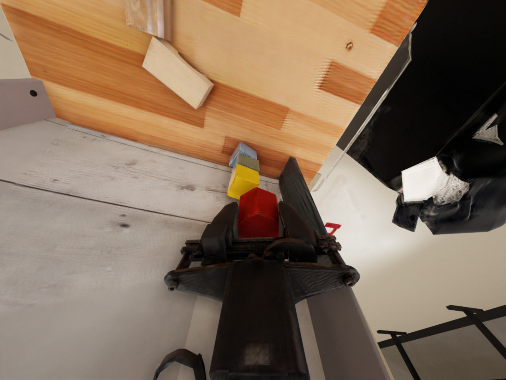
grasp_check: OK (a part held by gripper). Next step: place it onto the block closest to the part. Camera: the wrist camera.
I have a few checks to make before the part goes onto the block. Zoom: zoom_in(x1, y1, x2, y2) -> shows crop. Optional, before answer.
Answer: zoom_in(190, 150, 300, 260)
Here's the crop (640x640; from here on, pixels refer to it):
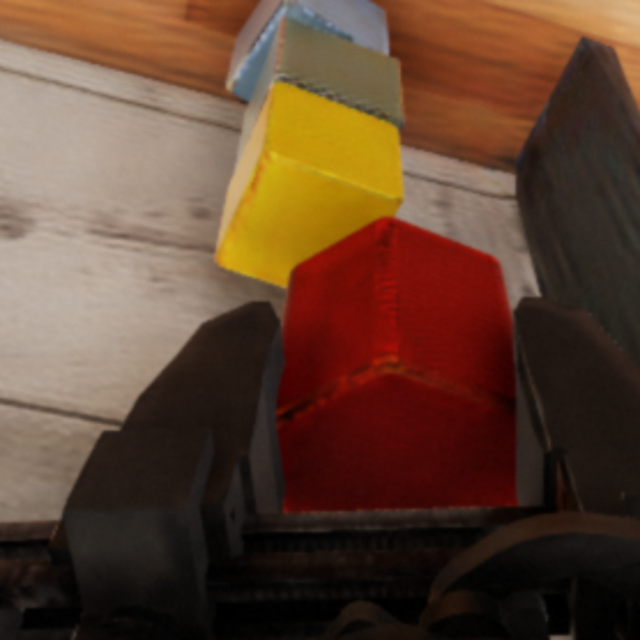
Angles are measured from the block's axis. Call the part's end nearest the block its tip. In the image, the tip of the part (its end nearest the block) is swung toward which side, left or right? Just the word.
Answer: right
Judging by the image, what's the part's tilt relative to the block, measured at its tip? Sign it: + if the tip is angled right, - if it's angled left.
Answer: 1.6°
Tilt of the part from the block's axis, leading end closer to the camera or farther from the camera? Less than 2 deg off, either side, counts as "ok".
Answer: Farther
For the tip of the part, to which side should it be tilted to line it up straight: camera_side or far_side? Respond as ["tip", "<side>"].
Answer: ["tip", "camera_side"]
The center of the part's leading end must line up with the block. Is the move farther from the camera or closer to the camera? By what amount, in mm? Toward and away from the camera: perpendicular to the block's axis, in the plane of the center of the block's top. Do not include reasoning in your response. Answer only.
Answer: Closer, 4.7 mm
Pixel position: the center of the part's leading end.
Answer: (397, 313)
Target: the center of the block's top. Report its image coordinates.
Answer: (306, 235)
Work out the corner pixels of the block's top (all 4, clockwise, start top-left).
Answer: (262, 153), (403, 202), (344, 308), (213, 267)
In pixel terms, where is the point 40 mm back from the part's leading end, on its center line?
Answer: (401, 474)
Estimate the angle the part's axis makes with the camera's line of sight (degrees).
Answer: 35.5 deg
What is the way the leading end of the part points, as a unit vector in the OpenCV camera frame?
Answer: [0.02, -0.51, 0.86]
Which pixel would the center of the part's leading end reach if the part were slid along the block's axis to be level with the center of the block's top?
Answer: (394, 254)
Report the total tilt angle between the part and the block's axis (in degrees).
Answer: 6.6 deg
